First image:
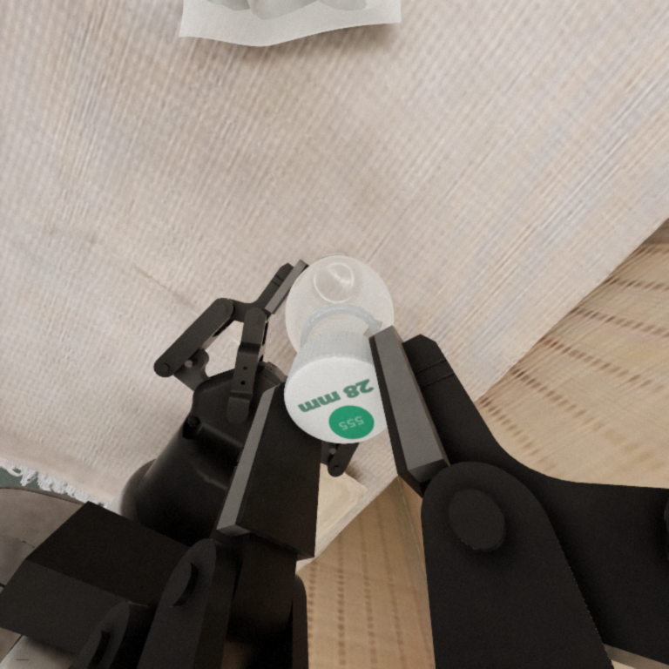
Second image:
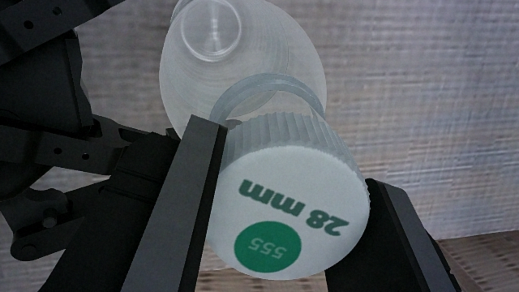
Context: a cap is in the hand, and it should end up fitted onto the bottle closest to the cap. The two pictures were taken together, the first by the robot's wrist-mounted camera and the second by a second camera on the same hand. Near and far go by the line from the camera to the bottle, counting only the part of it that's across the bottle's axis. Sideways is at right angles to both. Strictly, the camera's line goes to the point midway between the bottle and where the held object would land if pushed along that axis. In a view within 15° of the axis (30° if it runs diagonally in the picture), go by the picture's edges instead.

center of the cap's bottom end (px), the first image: [342, 375]
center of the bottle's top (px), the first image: [342, 361]
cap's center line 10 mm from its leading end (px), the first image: [339, 396]
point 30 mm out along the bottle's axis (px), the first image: [346, 420]
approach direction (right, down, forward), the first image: [0.01, -0.31, 0.95]
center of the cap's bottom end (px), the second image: [280, 180]
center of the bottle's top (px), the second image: [283, 163]
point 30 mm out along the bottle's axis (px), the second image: [336, 259]
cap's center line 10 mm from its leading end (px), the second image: [285, 209]
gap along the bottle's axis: 5.2 mm
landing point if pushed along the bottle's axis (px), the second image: [274, 168]
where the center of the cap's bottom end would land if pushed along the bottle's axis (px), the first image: [341, 367]
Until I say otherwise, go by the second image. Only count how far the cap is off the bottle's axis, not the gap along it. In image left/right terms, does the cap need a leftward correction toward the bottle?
No
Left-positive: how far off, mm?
2.3 mm
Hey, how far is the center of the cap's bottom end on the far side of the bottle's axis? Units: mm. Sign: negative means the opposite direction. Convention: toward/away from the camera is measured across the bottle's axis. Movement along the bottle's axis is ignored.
0.1
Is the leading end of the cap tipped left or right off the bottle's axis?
right
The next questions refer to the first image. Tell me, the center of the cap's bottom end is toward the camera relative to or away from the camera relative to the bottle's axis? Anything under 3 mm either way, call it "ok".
ok
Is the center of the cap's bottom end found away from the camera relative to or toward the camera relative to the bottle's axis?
away
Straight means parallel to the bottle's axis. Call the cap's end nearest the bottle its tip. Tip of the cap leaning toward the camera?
Yes
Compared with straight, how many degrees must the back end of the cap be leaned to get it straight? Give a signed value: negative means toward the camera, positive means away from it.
-8°
